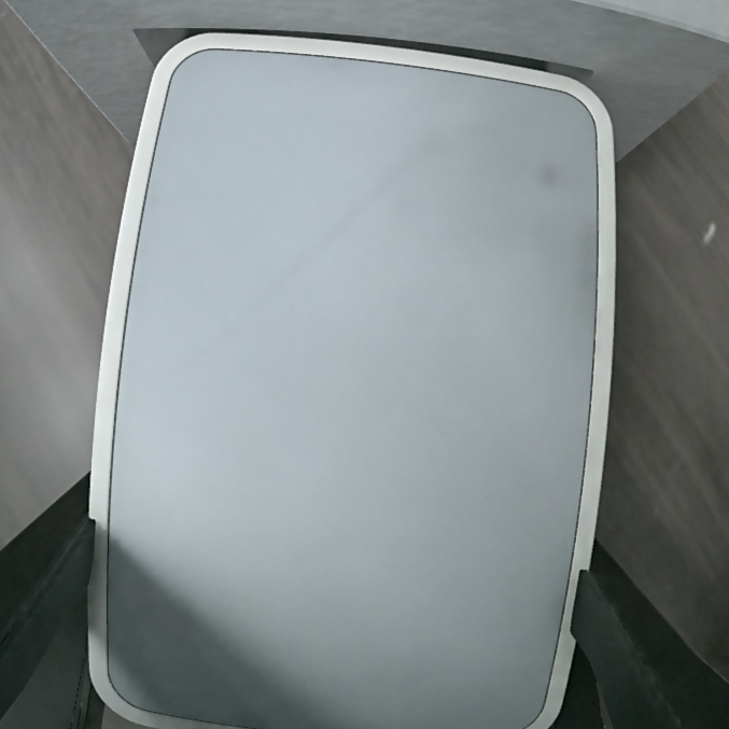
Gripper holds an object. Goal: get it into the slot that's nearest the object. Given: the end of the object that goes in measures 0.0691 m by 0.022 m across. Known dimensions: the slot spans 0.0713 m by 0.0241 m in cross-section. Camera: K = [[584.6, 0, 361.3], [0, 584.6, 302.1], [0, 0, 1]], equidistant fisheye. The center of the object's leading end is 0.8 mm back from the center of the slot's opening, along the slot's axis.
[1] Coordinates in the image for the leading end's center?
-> [386, 79]

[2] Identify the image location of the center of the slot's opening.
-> [360, 75]

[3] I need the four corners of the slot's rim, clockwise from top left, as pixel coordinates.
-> [131, 28], [595, 70], [546, 131], [171, 96]

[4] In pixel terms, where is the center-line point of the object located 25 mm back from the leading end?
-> [371, 225]

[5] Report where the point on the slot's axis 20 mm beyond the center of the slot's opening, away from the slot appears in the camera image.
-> [348, 188]

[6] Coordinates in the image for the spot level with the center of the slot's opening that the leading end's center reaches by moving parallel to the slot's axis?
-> [386, 75]

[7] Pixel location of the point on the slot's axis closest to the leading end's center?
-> [359, 79]

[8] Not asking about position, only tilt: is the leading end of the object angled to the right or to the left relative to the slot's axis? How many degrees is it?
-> 0°

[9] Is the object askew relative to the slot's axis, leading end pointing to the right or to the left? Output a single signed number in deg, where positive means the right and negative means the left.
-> 0

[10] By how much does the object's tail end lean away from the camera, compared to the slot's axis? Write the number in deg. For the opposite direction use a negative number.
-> -1

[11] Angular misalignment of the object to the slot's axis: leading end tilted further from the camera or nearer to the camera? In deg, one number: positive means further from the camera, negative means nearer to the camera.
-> +1

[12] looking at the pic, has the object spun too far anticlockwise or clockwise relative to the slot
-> clockwise

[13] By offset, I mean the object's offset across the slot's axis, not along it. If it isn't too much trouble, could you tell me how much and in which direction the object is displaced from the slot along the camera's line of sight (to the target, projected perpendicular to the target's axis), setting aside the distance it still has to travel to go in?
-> 0.7 mm toward the camera

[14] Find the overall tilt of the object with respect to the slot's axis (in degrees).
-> 1°

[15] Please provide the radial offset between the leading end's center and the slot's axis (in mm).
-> 4.3 mm
